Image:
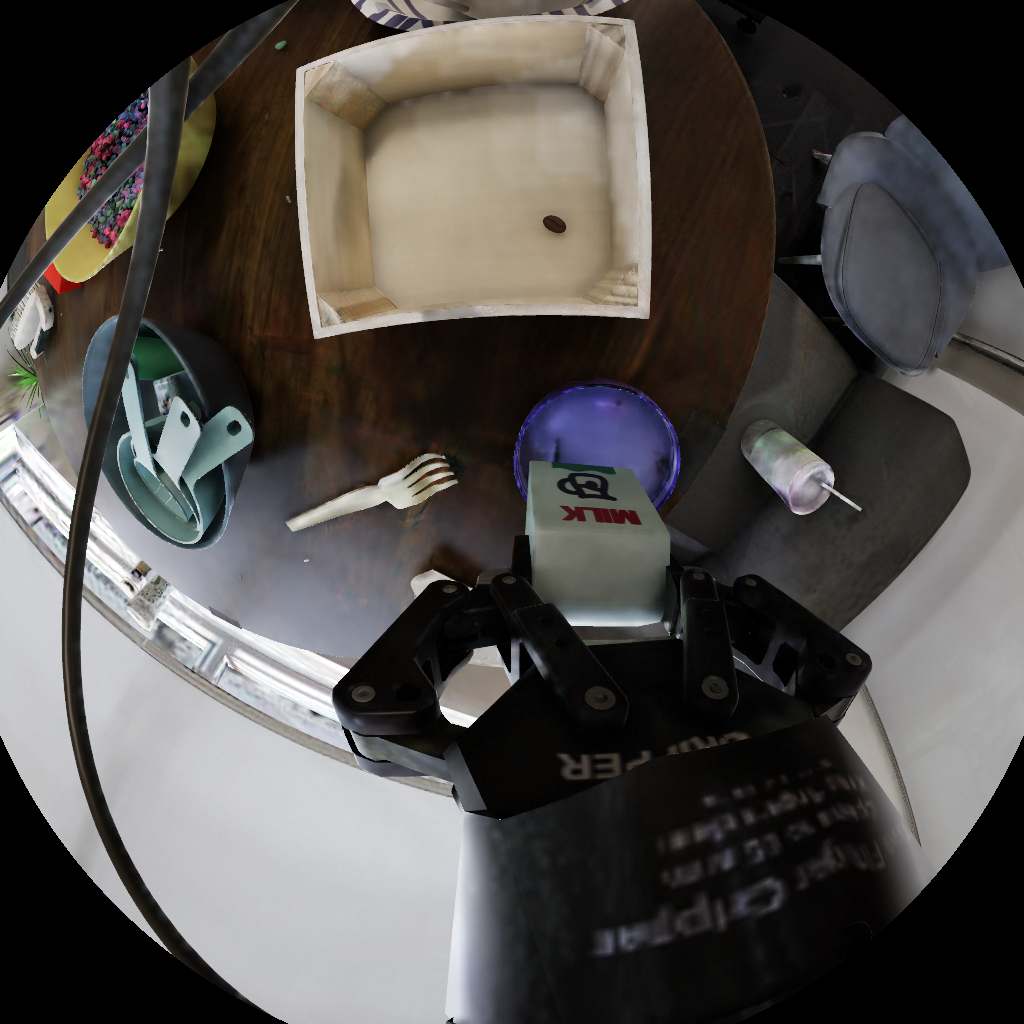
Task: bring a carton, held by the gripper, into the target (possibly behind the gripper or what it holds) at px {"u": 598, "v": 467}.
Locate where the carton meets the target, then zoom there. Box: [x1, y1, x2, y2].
[390, 290, 800, 700]
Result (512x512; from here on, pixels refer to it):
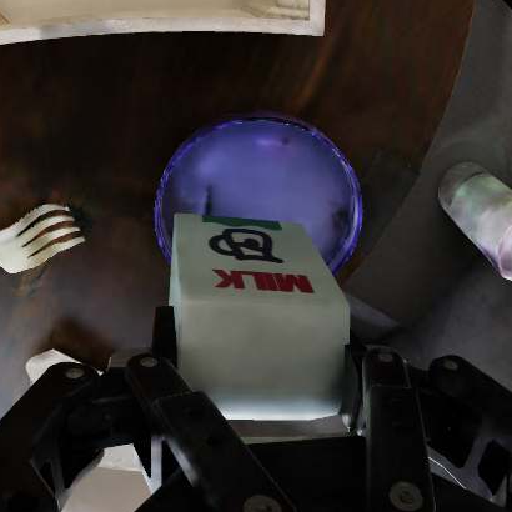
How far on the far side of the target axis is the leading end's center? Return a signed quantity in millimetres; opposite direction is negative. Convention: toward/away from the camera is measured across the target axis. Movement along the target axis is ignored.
7
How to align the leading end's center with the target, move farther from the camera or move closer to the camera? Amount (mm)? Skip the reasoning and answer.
7 mm closer
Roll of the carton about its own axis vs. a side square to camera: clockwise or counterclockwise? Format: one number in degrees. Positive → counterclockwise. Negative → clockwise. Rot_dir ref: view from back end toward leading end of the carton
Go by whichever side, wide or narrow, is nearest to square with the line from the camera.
-18.8
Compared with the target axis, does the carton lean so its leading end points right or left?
Left
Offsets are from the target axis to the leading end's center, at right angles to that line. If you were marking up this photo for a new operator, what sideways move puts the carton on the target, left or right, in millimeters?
Right, 15 mm
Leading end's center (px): [232, 272]
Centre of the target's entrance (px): [260, 221]
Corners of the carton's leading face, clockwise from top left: [174, 211], [305, 222], [281, 324], [165, 317]
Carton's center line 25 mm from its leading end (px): [240, 308]
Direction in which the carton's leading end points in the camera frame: [0.03, -0.54, 0.84]
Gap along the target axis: 26 mm
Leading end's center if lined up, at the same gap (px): [267, 252]
